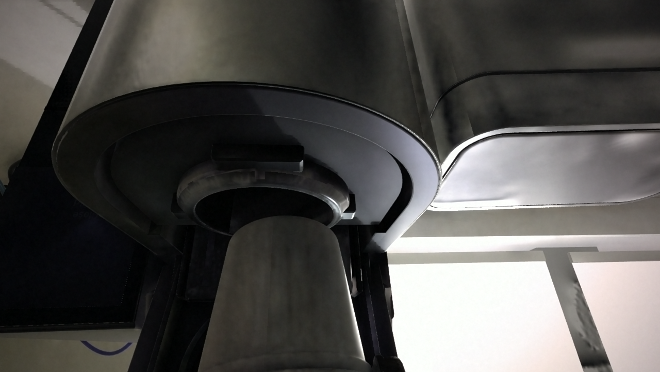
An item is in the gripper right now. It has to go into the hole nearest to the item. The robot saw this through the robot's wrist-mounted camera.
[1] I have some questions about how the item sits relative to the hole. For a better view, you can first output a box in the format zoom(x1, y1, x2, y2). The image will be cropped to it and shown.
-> zoom(160, 72, 460, 372)
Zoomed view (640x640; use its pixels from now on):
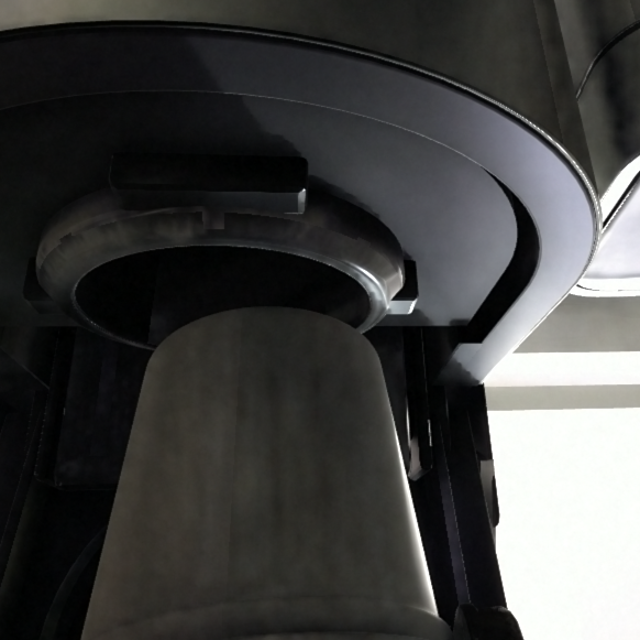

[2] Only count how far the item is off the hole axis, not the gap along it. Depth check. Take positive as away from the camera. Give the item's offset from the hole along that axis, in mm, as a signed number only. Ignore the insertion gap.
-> +3.5

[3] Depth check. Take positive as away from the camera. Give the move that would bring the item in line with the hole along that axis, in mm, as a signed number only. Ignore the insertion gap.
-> -3.5

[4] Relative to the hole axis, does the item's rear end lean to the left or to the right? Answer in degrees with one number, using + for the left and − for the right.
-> -1

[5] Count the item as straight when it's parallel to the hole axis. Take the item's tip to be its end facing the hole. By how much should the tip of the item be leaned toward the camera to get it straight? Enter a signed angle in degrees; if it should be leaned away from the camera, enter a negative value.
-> 17°

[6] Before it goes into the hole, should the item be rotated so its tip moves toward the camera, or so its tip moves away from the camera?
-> It should be rotated so its tip moves toward the camera.

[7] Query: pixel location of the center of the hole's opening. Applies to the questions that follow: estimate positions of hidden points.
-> [227, 310]

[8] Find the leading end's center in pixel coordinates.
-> [266, 375]

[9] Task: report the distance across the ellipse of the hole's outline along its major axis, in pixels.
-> 293

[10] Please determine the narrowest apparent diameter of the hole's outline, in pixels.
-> 107

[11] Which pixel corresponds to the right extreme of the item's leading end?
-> [379, 375]

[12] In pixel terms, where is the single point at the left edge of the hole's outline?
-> [76, 307]

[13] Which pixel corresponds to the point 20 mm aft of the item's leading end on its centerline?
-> [266, 497]

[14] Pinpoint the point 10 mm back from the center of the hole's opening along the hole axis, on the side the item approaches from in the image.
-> [224, 371]

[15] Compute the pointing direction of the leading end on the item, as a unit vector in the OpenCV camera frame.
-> [-0.10, -0.72, 0.69]

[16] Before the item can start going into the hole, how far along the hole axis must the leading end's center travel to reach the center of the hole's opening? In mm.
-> 9.7 mm

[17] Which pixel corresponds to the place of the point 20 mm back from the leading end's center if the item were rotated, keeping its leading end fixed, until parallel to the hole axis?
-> [263, 508]

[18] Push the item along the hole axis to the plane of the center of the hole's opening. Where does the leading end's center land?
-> [267, 319]
